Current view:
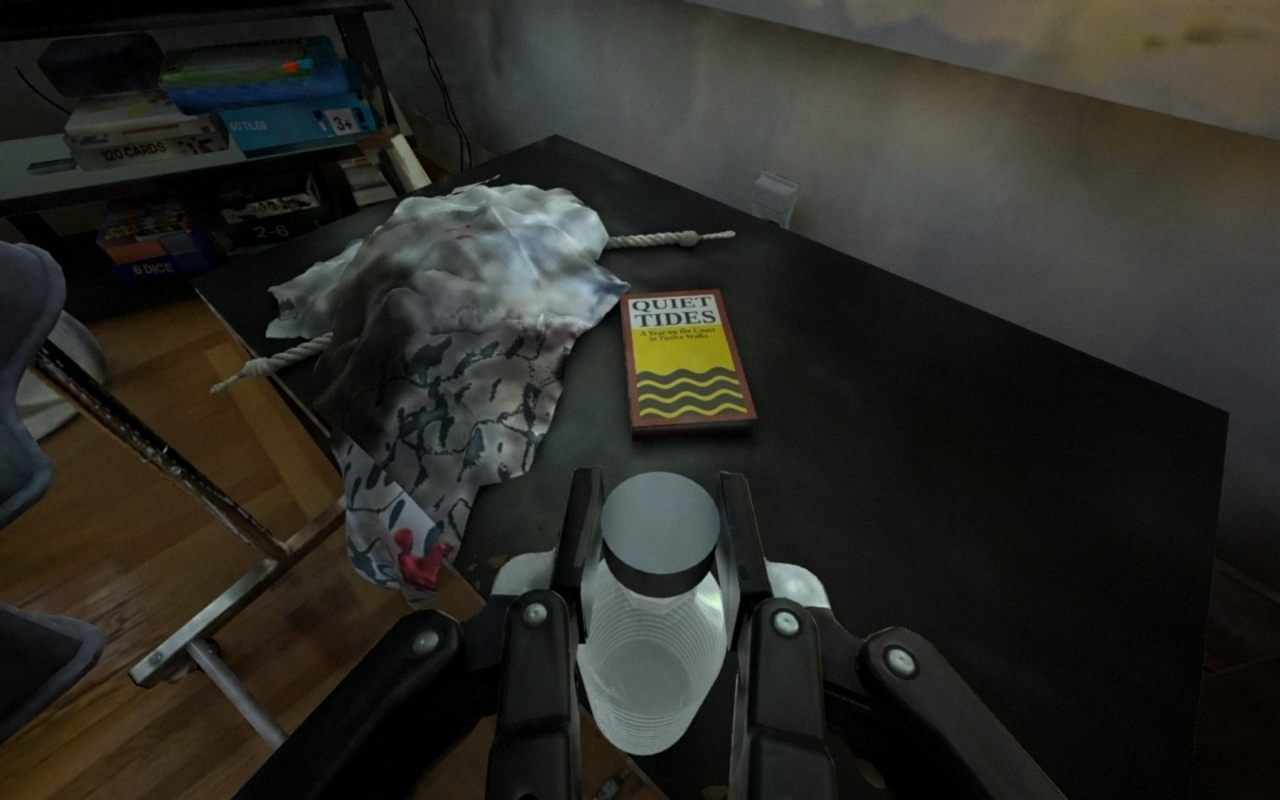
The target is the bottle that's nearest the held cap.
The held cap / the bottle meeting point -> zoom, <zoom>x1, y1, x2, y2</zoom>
<zoom>590, 460, 800, 670</zoom>
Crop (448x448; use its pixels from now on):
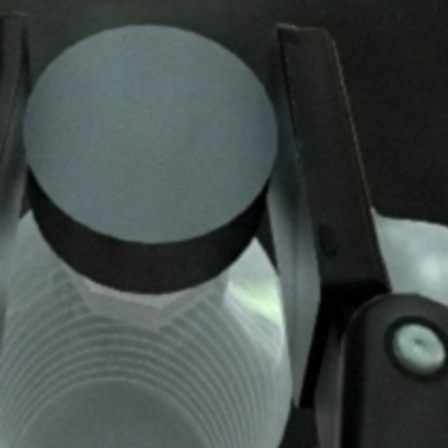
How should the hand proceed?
Tilt the held cap's upper end 6° closer to the camera, pivoting on its leading end. Shift the held cap 4 mm farther from the camera. Then push it straight on.
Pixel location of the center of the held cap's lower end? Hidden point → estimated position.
[146, 179]
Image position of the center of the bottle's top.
[143, 219]
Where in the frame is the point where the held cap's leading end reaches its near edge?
[133, 294]
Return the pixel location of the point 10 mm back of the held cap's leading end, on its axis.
[149, 134]
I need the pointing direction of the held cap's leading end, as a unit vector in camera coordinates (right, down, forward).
[0.00, 0.73, 0.68]
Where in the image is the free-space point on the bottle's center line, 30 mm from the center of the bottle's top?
[154, 117]
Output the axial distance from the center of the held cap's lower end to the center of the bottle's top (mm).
21
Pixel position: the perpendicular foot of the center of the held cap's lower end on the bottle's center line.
[151, 151]
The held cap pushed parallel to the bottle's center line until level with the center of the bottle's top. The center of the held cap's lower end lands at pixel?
[139, 245]
